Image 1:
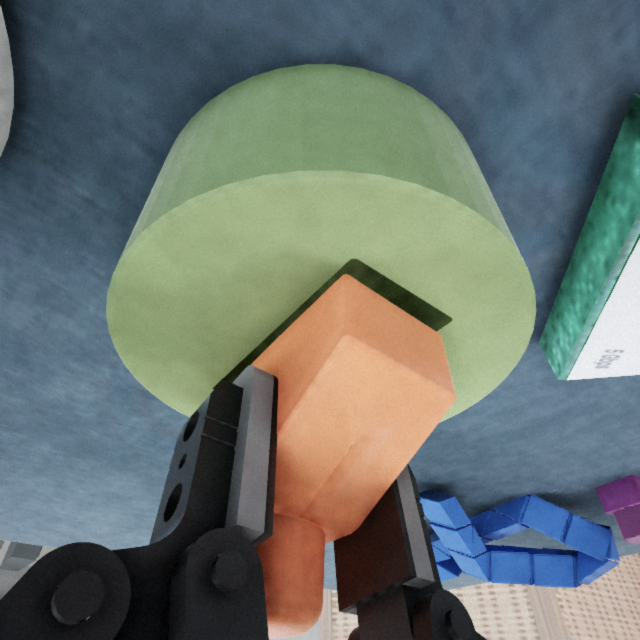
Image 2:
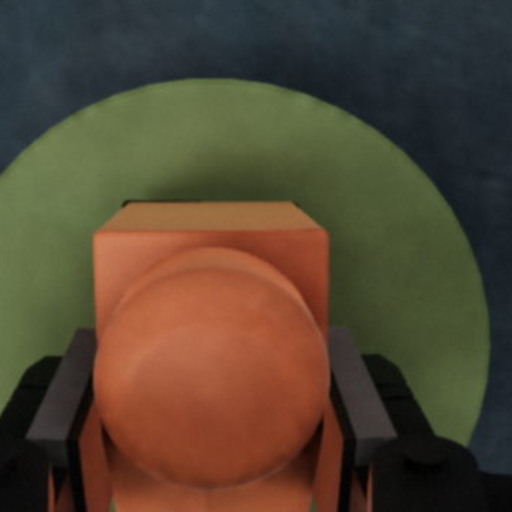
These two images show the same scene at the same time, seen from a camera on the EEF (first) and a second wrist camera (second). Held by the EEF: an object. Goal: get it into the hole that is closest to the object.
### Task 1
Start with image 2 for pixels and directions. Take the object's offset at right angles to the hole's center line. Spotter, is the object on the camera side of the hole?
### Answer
Yes
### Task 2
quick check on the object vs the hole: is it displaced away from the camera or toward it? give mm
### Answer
toward the camera, 1.6 mm
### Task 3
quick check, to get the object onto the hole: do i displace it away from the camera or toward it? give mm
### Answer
away from the camera, 1.6 mm
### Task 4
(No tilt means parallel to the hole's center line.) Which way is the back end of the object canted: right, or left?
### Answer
It's canted right.
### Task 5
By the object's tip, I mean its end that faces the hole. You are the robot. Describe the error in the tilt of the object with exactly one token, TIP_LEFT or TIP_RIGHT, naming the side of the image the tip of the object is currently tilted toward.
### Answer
TIP_LEFT
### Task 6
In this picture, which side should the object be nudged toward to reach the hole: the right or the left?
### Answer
It should be nudged toward the left.
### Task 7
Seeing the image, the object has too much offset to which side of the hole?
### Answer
The right
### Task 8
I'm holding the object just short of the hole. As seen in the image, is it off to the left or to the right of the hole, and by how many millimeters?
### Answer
To the right, 0.7 mm
